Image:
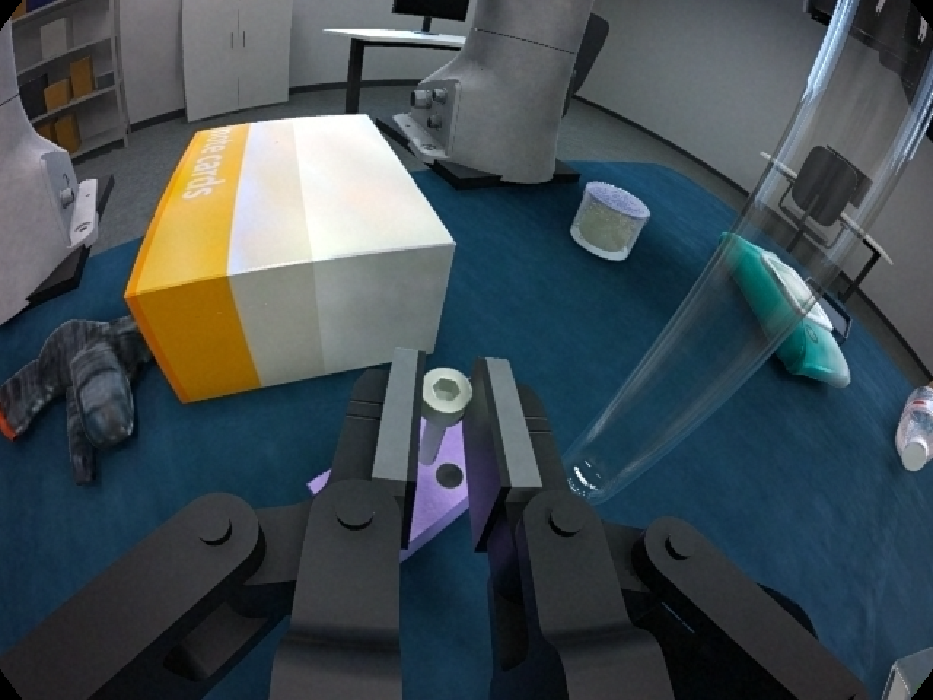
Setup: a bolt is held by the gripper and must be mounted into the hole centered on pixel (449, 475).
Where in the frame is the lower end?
[426, 458]
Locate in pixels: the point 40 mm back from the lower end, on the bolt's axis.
[445, 393]
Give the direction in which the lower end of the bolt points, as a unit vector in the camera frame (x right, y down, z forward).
[-0.19, 0.60, 0.78]
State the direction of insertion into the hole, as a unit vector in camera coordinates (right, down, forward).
[-0.19, 0.65, 0.73]
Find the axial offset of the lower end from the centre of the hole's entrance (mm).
14 mm
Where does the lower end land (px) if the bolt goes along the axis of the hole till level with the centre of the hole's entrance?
[422, 475]
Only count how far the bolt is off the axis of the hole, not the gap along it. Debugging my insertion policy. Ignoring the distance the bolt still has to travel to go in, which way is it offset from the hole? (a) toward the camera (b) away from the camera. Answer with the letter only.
a
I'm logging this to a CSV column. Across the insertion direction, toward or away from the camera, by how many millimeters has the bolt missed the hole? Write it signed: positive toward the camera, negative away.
3
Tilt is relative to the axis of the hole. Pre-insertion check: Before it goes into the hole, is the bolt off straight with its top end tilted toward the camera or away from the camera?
Its top end is tilted 4° toward the camera.
